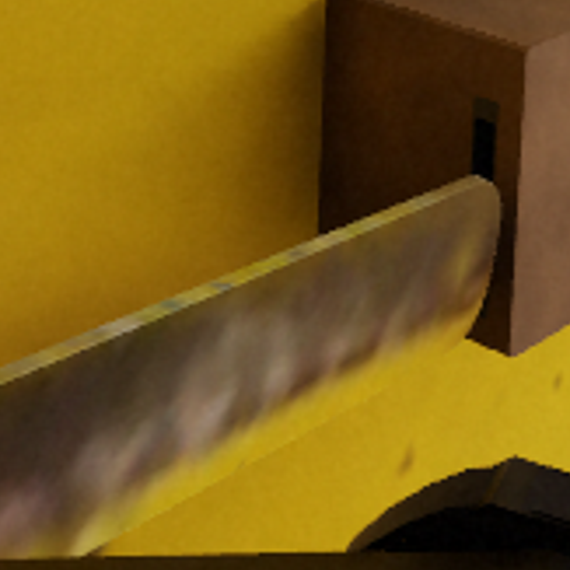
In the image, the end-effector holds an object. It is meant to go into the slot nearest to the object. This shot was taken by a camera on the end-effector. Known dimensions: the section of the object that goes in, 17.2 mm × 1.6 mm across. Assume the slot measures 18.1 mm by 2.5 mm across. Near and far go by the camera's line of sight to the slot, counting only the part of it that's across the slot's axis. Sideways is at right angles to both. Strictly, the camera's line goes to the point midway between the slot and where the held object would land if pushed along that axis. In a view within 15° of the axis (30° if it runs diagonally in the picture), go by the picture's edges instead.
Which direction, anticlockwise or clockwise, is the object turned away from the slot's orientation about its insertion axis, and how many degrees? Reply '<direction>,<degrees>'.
clockwise,4
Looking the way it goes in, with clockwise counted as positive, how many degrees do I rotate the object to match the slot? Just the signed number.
-4
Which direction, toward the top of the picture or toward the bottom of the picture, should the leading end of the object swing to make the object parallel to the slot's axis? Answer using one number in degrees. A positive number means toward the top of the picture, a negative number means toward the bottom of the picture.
1
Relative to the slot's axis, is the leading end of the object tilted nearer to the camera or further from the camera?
further
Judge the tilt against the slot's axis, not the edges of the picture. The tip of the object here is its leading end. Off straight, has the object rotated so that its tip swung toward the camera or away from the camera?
Away from the camera
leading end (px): (488, 250)
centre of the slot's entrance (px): (480, 207)
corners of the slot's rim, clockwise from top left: (475, 116), (495, 123), (486, 298), (466, 289)
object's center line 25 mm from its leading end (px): (349, 315)
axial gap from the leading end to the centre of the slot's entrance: 1 mm
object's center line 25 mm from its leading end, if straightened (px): (313, 341)
